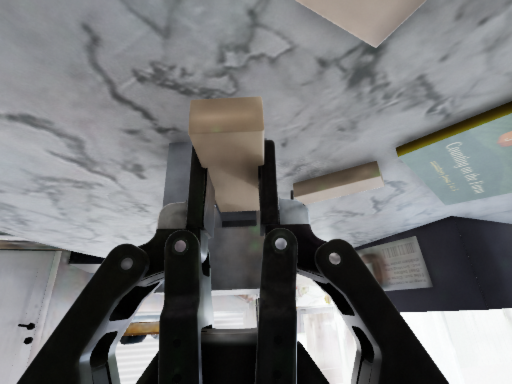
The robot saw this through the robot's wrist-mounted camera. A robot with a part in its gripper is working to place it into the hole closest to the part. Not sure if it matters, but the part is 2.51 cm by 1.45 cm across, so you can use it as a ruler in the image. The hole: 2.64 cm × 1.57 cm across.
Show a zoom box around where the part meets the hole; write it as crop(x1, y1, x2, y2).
crop(150, 80, 320, 250)
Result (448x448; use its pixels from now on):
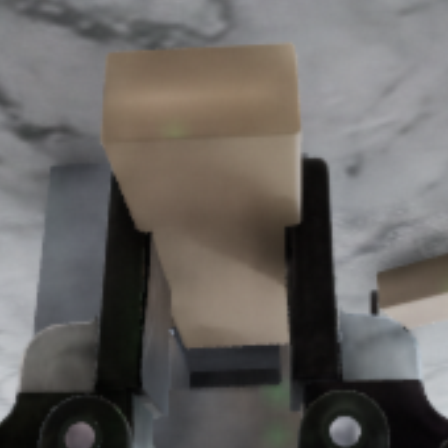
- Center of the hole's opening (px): (224, 355)
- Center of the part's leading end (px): (241, 315)
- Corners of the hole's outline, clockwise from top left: (169, 326), (279, 321), (281, 384), (167, 389)
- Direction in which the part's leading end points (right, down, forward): [0.02, 0.41, 0.91]
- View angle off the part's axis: 23°
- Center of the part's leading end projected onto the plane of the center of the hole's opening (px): (246, 338)
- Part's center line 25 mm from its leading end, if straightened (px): (231, 265)

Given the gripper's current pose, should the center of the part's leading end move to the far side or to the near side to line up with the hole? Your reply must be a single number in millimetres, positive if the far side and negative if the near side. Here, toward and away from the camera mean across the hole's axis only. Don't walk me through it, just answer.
-2.7

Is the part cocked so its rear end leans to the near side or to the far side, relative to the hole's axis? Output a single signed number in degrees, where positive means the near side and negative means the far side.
0

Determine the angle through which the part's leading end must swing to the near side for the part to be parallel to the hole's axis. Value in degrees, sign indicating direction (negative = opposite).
0

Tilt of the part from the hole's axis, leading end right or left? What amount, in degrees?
0°

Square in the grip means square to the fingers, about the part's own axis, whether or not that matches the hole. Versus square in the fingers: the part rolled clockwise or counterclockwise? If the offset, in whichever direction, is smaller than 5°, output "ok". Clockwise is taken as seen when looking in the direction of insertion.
ok
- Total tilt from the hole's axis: 0°
